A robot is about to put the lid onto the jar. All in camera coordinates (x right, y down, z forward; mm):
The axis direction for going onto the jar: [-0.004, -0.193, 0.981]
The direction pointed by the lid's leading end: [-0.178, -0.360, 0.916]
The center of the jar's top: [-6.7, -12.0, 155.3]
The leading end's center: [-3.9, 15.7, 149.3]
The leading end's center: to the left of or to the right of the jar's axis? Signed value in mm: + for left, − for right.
-3

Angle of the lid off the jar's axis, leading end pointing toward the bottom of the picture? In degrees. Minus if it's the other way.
-10

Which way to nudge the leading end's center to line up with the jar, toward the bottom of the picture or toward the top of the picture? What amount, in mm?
26 mm up

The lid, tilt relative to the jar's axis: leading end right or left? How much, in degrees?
10° left
